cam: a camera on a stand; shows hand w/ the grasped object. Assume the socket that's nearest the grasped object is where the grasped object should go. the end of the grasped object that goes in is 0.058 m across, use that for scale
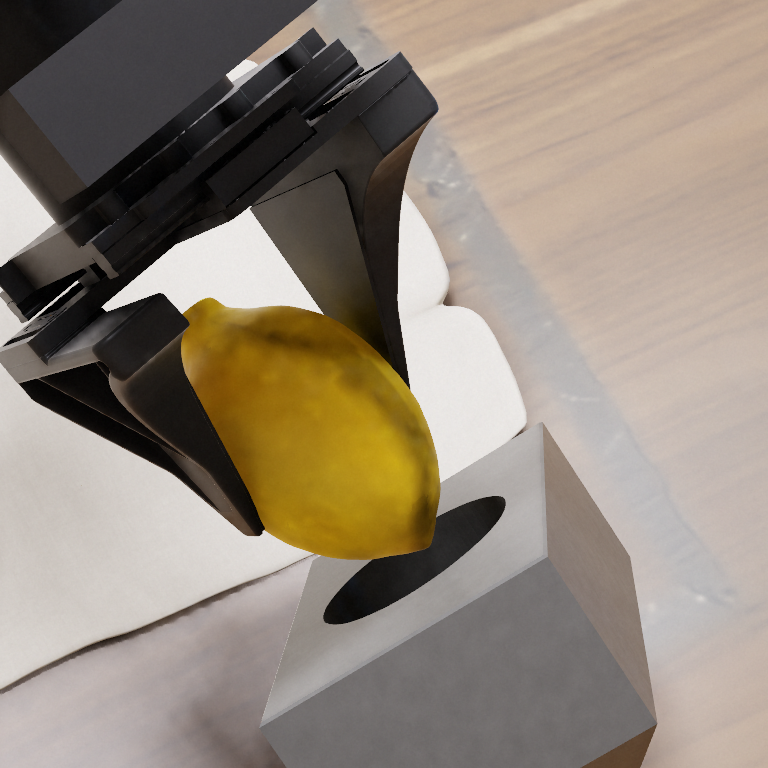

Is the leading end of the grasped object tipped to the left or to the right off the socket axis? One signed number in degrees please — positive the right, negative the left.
12.1

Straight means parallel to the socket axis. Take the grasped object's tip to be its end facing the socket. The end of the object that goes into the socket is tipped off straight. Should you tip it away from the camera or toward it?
away

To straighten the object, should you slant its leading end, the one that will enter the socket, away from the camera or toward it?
away

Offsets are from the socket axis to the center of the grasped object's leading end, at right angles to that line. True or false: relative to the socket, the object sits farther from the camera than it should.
False

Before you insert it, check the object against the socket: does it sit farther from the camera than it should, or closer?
Closer
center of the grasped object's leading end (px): (429, 546)
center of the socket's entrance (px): (413, 559)
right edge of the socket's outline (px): (504, 498)
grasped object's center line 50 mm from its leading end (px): (301, 423)
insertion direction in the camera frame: [0.55, 0.82, 0.16]
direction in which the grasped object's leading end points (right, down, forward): [0.71, 0.68, -0.19]
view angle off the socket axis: 76.5°
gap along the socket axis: 3 mm
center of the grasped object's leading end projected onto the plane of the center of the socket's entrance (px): (434, 554)
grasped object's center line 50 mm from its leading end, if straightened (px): (329, 397)
